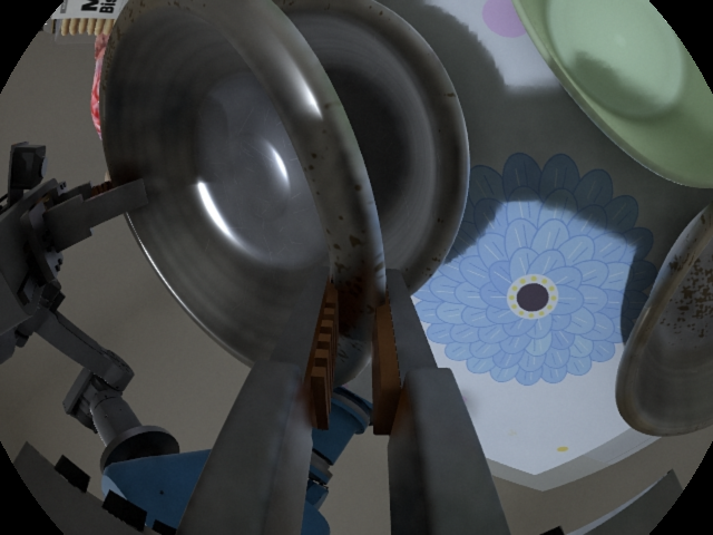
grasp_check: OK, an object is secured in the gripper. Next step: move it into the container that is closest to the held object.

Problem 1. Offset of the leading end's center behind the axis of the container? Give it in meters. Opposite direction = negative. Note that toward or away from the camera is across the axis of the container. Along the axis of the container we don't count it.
+0.0080

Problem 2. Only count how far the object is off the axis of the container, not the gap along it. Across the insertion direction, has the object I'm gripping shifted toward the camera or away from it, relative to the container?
It has shifted away from the camera.

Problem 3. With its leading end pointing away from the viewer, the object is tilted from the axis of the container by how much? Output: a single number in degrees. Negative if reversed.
-1
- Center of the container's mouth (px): [275, 169]
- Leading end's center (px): [255, 178]
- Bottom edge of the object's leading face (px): [291, 262]
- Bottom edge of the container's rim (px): [322, 305]
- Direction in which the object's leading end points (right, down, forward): [0.48, -0.55, 0.68]
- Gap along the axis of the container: 0.0078 m
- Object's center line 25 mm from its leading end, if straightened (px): [216, 194]
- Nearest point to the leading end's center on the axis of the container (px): [264, 173]
